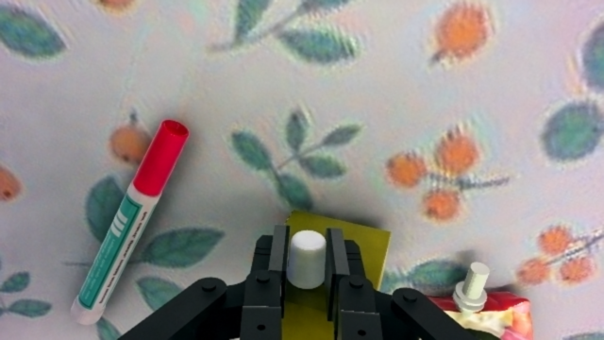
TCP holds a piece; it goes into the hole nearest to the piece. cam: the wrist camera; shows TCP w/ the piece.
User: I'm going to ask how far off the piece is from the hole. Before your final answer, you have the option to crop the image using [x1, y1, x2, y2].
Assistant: [270, 190, 390, 310]
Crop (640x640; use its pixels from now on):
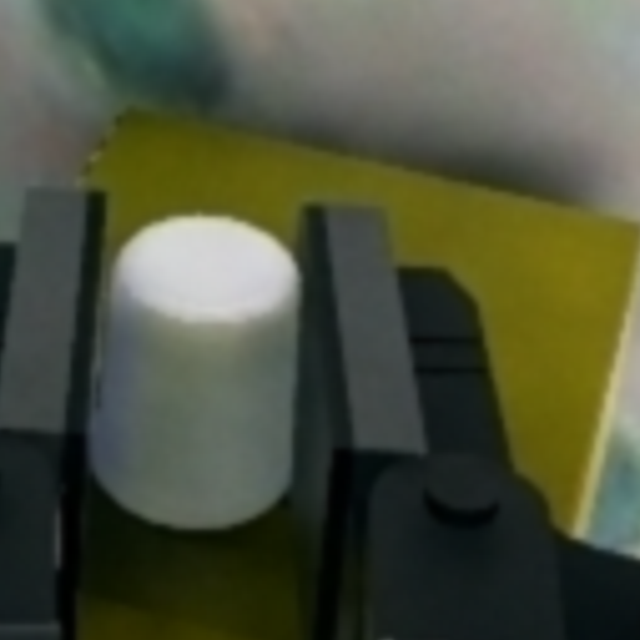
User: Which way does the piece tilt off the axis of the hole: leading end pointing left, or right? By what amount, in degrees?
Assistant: Right, 1 degree
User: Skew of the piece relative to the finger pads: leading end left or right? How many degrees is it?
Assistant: 0 degrees
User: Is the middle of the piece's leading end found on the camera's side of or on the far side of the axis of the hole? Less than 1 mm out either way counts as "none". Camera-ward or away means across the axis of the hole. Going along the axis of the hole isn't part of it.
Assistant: Camera's side
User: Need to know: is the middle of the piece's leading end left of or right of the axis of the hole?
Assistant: Left
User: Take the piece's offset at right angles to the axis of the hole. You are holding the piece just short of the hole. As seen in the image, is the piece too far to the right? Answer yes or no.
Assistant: No
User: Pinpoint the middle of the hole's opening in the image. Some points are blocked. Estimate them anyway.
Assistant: (218, 458)
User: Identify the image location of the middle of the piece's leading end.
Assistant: (192, 458)
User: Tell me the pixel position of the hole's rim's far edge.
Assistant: (226, 377)
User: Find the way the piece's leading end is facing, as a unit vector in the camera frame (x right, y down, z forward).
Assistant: [-0.05, 0.87, 0.50]
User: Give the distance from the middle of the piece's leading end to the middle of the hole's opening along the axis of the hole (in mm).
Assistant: 3.1 mm
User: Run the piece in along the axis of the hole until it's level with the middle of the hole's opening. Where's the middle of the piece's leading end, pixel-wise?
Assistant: (189, 487)
